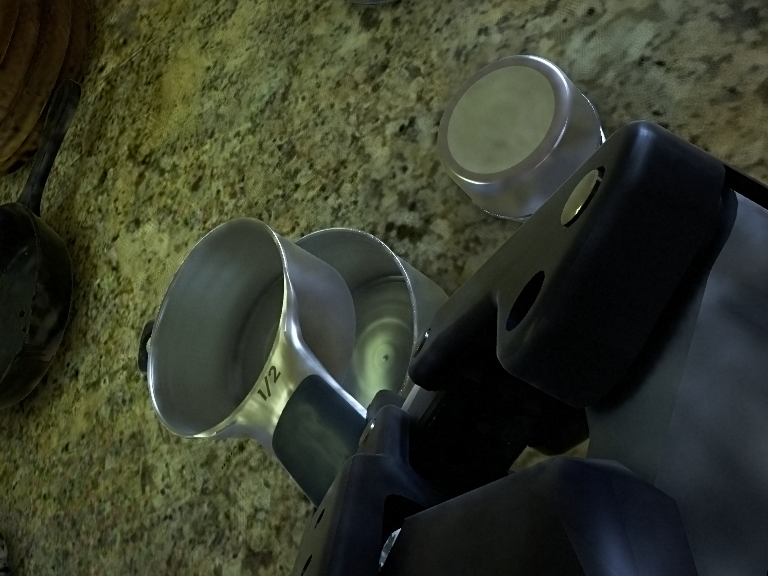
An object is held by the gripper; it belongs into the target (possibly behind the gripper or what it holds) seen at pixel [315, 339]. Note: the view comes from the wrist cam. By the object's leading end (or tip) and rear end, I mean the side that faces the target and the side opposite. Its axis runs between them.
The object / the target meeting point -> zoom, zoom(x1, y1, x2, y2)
zoom(130, 100, 580, 550)
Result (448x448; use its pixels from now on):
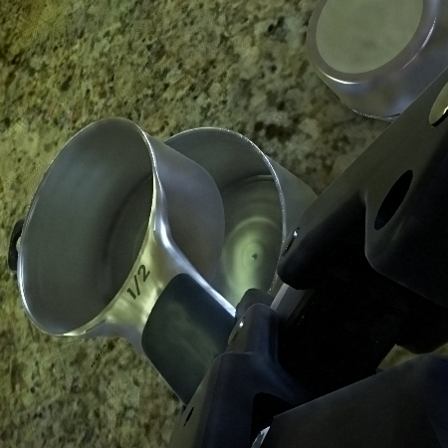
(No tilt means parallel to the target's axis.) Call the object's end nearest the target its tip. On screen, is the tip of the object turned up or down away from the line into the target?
down
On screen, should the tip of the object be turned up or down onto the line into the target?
up
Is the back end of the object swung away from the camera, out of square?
Yes
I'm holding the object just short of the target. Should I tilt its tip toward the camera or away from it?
Away from the camera.
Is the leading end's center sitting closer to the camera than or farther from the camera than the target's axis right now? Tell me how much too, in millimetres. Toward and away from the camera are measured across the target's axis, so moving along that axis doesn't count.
4.3 mm farther
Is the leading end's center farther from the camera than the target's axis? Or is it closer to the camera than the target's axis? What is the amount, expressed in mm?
4.3 mm farther
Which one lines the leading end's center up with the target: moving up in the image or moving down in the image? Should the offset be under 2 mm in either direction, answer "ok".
up
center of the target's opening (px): [185, 238]
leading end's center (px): [160, 246]
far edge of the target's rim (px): [110, 221]
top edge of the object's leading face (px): [186, 161]
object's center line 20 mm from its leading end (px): [116, 232]
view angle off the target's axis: 42.3°
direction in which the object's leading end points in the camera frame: [0.64, 0.30, 0.70]
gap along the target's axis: 7.0 mm
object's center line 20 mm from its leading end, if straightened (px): [119, 237]
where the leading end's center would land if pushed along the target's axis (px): [173, 249]
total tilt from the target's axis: 7.6°
